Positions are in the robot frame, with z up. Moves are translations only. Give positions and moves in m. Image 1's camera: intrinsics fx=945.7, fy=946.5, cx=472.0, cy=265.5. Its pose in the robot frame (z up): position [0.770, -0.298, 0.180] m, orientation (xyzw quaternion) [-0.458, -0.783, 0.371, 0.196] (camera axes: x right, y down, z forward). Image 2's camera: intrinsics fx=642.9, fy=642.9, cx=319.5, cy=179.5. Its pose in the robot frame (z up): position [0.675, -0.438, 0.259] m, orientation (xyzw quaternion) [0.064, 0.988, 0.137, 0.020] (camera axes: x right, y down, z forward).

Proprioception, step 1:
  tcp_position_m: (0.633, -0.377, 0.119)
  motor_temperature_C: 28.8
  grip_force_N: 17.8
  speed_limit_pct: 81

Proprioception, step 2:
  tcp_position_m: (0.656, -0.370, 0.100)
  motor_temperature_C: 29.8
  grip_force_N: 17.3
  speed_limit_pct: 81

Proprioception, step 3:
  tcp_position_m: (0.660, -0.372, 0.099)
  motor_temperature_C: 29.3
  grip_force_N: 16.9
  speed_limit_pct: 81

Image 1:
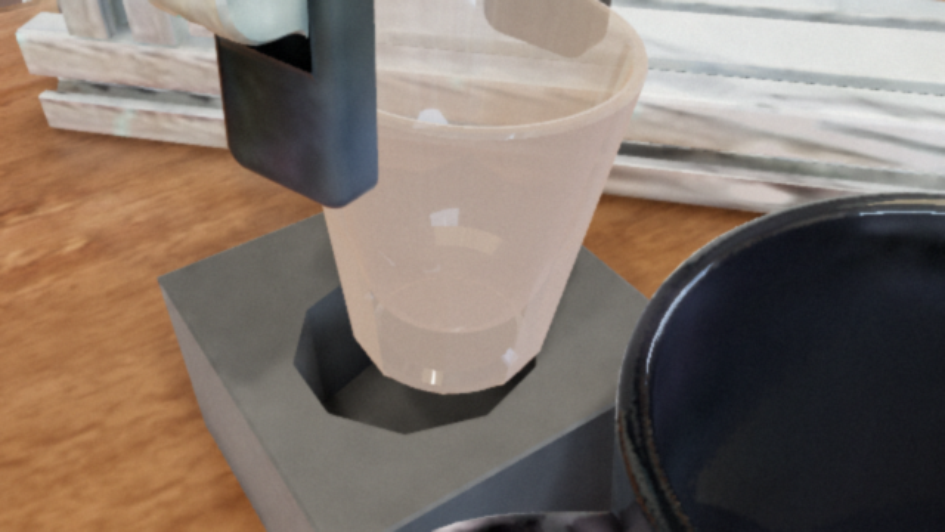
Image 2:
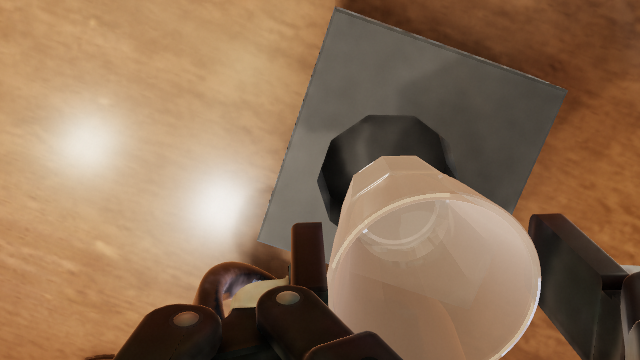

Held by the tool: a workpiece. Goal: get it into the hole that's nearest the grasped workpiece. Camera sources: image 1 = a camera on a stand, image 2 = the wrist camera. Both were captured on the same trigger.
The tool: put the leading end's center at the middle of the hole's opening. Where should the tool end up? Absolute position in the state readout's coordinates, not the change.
(0.662, -0.378, 0.095)

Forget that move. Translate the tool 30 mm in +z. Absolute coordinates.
(0.660, -0.372, 0.129)

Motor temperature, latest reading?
29.3 C

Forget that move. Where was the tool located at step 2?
(0.656, -0.370, 0.100)
